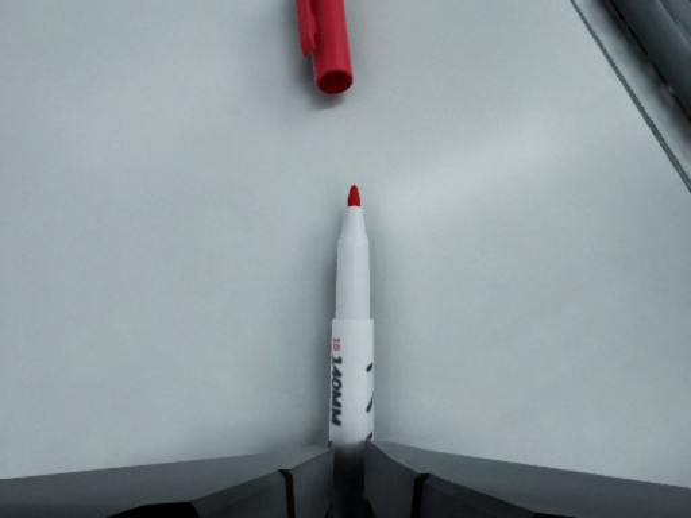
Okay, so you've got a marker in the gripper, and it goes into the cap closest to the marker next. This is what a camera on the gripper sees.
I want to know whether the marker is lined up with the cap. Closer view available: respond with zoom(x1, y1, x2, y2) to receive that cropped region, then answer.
zoom(140, 20, 510, 390)
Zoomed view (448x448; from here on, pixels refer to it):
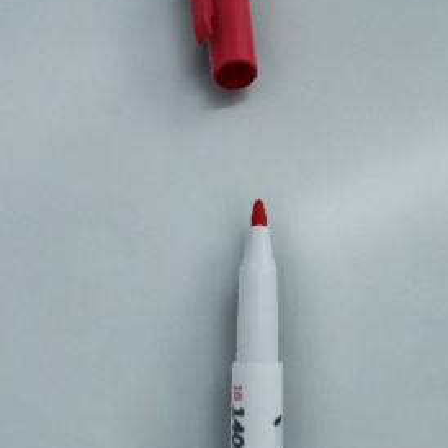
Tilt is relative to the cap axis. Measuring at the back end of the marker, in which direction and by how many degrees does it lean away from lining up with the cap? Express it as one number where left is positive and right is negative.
+8°
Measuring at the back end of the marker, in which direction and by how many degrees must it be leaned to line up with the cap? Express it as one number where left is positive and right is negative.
-8°
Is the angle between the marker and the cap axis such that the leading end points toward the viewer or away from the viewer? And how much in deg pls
Away, 4°
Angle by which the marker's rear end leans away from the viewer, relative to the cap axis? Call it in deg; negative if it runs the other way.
-4
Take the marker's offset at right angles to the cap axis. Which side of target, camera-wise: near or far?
Near.
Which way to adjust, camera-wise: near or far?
Far.
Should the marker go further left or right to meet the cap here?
left
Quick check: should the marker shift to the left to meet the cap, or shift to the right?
It should shift to the left.
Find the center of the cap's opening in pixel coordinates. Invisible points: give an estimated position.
[235, 76]
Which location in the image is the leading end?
[258, 199]
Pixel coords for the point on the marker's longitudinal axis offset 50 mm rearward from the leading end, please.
[256, 439]
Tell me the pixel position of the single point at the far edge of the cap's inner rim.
[237, 88]
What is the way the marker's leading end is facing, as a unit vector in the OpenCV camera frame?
[0.01, -0.98, 0.18]
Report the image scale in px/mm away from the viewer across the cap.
2.9
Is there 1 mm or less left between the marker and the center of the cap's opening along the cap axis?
No
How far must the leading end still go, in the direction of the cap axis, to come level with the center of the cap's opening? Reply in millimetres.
31.9 mm
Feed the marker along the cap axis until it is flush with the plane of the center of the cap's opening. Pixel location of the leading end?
[241, 66]
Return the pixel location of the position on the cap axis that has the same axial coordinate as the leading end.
[252, 205]
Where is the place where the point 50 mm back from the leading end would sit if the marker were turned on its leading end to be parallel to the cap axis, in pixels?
[289, 433]
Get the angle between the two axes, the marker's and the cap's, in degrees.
9°
